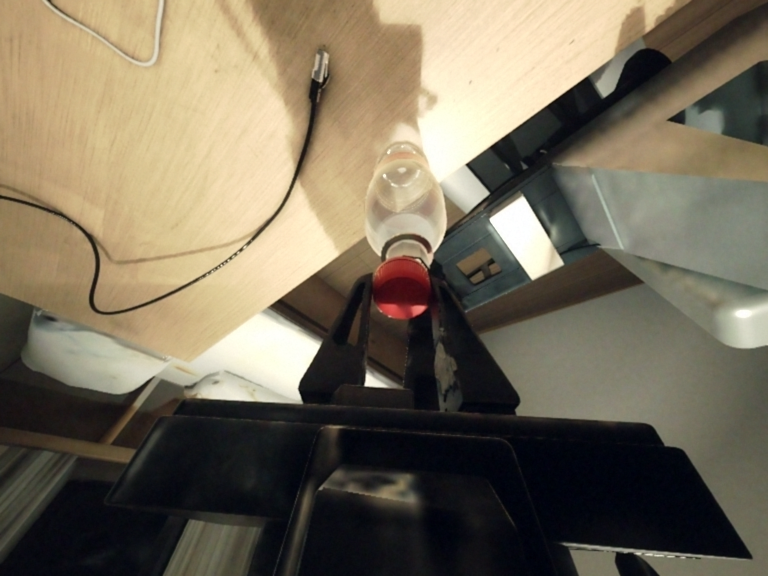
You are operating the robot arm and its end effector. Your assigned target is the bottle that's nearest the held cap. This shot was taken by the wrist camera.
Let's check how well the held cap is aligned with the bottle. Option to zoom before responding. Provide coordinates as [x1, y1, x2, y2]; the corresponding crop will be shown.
[360, 220, 460, 320]
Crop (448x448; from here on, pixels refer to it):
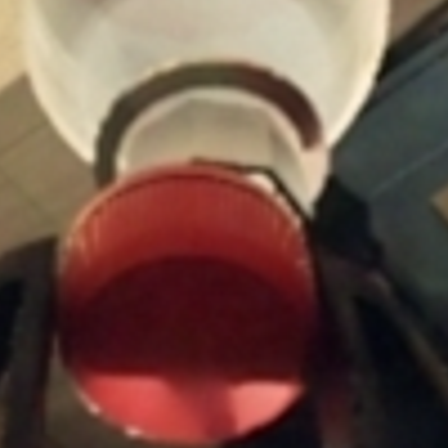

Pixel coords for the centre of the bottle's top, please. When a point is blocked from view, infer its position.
(212, 236)

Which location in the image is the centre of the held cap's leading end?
(185, 273)

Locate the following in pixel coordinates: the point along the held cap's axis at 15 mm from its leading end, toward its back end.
(186, 343)

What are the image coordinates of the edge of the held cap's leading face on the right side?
(308, 267)

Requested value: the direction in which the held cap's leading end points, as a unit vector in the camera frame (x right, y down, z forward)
[0.05, -0.56, 0.83]

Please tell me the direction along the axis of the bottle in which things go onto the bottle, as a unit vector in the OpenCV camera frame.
[0.04, -0.69, 0.72]

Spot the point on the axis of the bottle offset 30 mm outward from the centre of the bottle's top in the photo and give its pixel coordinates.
(222, 413)

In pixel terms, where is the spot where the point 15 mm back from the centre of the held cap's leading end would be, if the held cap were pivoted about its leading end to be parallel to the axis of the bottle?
(187, 359)

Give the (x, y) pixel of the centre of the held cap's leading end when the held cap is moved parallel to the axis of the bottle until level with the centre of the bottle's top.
(184, 239)

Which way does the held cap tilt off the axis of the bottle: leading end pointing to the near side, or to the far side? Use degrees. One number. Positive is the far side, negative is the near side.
10

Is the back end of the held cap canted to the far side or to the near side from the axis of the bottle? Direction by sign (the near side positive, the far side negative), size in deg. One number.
10

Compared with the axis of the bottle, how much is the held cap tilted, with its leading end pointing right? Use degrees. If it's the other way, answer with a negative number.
0

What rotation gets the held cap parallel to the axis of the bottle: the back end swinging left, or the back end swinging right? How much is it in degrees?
0 degrees
